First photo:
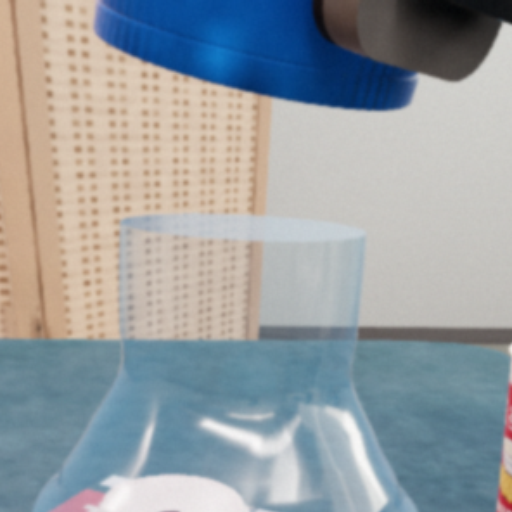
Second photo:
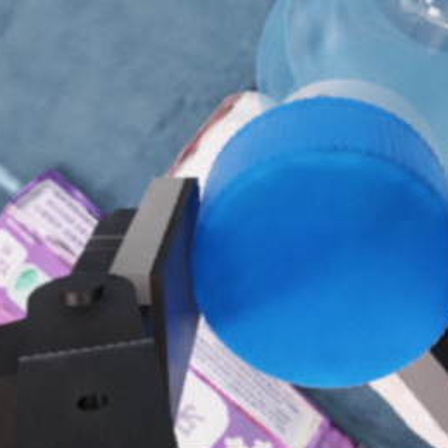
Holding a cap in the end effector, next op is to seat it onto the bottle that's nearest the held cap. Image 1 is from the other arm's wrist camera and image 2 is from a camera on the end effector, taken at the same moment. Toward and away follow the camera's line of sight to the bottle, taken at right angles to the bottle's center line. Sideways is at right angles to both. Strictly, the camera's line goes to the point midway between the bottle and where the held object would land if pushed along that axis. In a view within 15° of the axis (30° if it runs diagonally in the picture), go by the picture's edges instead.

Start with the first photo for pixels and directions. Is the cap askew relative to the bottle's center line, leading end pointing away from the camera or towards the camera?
away

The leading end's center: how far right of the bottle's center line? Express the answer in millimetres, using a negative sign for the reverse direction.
1

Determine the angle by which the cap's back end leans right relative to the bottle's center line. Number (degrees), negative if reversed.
9
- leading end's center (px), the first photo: (254, 63)
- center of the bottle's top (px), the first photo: (243, 224)
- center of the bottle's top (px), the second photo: (349, 166)
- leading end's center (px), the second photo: (326, 211)
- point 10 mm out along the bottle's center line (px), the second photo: (337, 190)
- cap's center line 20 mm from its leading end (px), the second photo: (328, 276)
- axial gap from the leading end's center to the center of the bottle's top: 19 mm
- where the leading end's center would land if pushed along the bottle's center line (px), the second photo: (350, 163)
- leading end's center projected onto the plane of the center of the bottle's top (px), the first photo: (246, 224)
